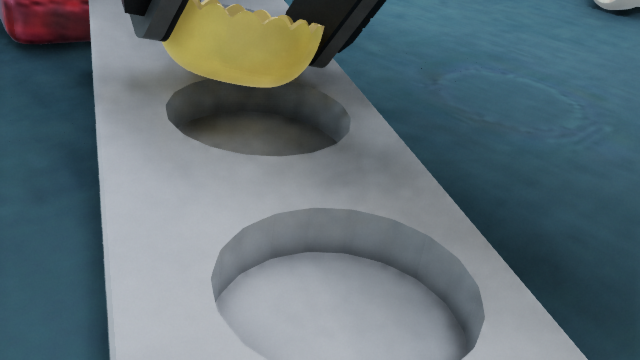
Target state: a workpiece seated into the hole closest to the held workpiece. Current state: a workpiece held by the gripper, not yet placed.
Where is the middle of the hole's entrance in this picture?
(260, 111)

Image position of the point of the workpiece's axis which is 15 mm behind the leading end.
(239, 25)

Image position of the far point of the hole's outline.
(260, 76)

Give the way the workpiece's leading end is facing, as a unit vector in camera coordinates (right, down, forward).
[-0.22, 0.94, 0.25]

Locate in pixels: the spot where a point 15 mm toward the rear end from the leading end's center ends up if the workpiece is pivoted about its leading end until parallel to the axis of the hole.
(232, 26)

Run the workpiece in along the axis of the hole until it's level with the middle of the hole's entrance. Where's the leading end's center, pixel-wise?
(228, 88)

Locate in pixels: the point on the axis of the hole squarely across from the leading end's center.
(260, 99)

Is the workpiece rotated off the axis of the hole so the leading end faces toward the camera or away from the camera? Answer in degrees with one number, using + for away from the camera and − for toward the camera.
-15.1

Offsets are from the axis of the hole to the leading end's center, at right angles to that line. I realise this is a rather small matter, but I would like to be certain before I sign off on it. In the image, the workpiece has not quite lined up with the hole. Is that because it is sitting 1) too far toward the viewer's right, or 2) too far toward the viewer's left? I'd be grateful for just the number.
2

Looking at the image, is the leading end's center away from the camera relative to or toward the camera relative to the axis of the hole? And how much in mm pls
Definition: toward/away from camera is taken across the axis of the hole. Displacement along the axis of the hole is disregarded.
away, 13.8 mm
